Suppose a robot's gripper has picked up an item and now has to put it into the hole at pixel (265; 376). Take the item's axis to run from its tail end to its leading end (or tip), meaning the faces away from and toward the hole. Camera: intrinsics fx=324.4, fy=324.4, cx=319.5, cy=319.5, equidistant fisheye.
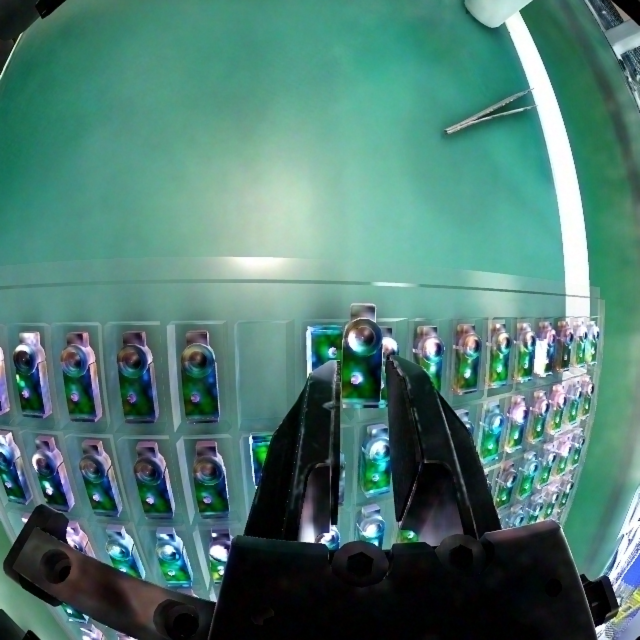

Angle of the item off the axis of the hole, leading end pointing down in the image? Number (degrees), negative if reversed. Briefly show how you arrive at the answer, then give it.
Leading end at [361, 352]
10 mm back along its center line: [363, 360]
If it were straight, that would be at [374, 357]
The difference has a component of 2.3 px down in the image
At about 3.24 px/mm, that's 2.3 / 3.24 = 0.7 mm
Its tail end leans asin(0.7 / 10) = 4° that way, so its leading end points up in the image
Answer: -4
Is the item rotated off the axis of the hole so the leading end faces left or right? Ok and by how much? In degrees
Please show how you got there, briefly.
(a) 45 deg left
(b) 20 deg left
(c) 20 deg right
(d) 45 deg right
Leading end at [361, 352]
10 mm back along its center line: [363, 360]
If it were straight, that would be at [374, 357]
The difference has a component of 10.5 px left
At about 2.97 px/mm, that's 10.5 / 2.97 = 3.5 mm
Its tail end leans asin(3.5 / 10) = 20° that way, so its leading end points right
Answer: c
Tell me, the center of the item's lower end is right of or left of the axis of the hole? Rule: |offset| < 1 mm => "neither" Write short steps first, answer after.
Leading end at [361, 352], hole at [265, 376]
Gap along the axis ≈ 15.9 mm
Pushed straight in, it lands at [344, 347]
Its miss has a component of 79.1 px right
Scale that way ≈ 2.65 px/mm
Offset = 79.1 / 2.65 = 29.8 mm
Answer: right
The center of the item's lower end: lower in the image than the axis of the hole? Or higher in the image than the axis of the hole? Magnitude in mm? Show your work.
Leading end at [361, 352], hole at [265, 376]
Gap along the axis ≈ 15.9 mm
Pushed straight in, it lands at [344, 347]
Its miss has a component of 25.8 px up in the image
Scale that way ≈ 2.68 px/mm
Offset = 25.8 / 2.68 = 9.6 mm
Answer: higher, 9.6 mm
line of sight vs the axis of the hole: 14 deg
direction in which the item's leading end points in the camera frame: [0.07, -0.12, 0.99]
